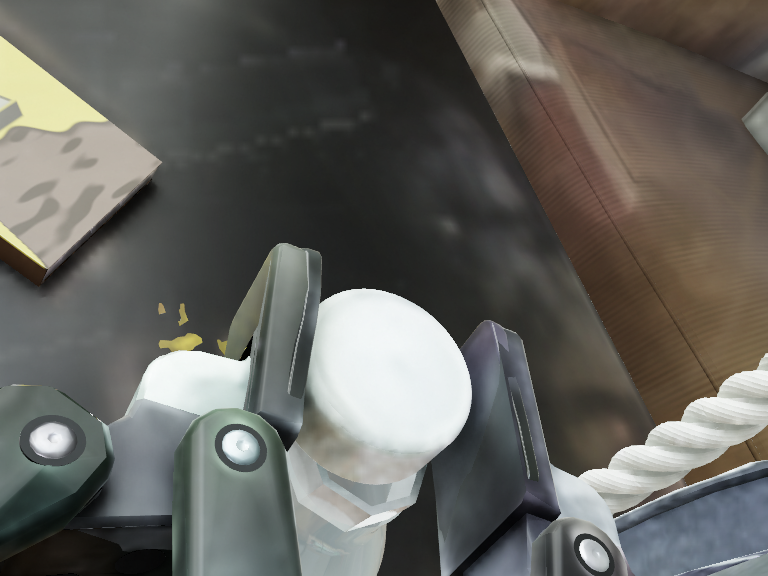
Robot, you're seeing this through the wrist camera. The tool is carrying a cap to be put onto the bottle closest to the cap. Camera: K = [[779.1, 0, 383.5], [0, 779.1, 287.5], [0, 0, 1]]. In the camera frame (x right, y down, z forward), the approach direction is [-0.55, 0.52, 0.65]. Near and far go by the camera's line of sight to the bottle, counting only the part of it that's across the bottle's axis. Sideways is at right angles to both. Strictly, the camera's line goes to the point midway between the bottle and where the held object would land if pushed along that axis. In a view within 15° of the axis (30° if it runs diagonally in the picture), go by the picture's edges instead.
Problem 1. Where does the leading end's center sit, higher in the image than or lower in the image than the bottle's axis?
Higher

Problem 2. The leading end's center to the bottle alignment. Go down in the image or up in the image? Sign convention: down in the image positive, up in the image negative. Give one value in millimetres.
+6.6

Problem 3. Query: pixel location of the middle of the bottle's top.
[369, 443]

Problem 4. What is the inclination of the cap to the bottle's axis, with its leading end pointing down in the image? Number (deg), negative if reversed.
+6

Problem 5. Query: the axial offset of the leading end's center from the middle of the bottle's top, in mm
3.8 mm

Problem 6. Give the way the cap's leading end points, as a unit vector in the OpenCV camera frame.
[-0.43, 0.57, 0.70]

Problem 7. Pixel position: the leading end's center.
[360, 399]

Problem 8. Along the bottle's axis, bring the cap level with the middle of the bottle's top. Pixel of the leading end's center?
[348, 409]

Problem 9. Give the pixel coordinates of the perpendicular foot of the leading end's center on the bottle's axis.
[382, 434]

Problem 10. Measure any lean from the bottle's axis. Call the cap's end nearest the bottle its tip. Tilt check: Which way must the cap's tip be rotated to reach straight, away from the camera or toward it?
The tip must be rotated 5° toward the camera.

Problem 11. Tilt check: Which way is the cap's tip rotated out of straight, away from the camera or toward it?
The tip is rotated 5° away from the camera.
